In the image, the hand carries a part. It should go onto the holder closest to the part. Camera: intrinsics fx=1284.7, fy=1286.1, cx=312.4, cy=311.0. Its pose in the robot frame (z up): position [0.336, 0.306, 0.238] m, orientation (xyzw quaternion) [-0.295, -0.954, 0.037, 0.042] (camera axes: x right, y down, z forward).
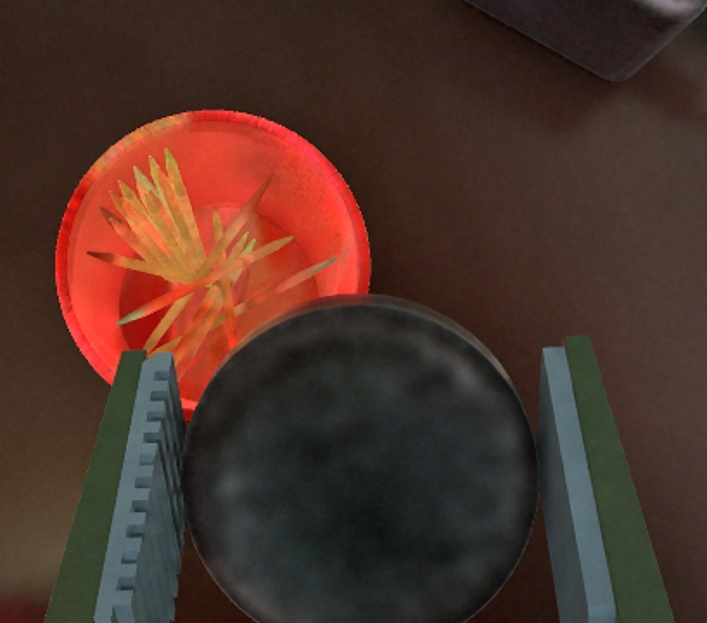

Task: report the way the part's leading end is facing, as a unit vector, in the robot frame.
[-0.22, -0.13, -0.97]
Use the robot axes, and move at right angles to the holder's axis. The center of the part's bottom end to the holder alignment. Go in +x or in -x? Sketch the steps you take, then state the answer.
Move right ≈ -22.6 mm, along [-0.82, 0.57, 0.00]
Move down in the image ≈ -31.6 mm, along [0.57, 0.82, 0.00]
x: -22.6 × -0.82 + -31.6 × 0.57 = 0.5 mm
Final answer: +x
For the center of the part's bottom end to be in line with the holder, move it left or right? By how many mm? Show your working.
Leading end at (359, 463), holder at (213, 263)
Gap along the axis ≈ 8.4 mm
Pushed straight on, it lands at (354, 462)
Its miss has a component of 141.4 px right
Scale that way ≈ 6.27 px/mm
Offset = 141.4 / 6.27 = 22.6 mm
Final answer: left, 22.6 mm
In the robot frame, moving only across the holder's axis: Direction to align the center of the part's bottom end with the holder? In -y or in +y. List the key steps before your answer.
Move right ≈ -22.6 mm, along [-0.82, 0.57, 0.00]
Move down in the image ≈ -31.6 mm, along [0.57, 0.82, 0.00]
y: -22.6 × 0.57 + -31.6 × 0.82 = -38.8 mm
Final answer: -y
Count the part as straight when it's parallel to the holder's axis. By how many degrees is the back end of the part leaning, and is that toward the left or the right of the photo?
6°, toward the left.
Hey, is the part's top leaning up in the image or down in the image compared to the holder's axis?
down
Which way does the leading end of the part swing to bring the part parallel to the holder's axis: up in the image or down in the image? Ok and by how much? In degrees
down, 14°
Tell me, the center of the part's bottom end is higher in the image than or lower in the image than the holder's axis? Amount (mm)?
lower, 31.6 mm
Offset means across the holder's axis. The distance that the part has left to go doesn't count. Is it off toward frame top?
No
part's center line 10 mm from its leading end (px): (358, 481)
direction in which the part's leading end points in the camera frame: [0.05, -0.14, 0.99]
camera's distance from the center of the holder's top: 20.7 cm
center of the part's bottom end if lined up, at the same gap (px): (212, 256)
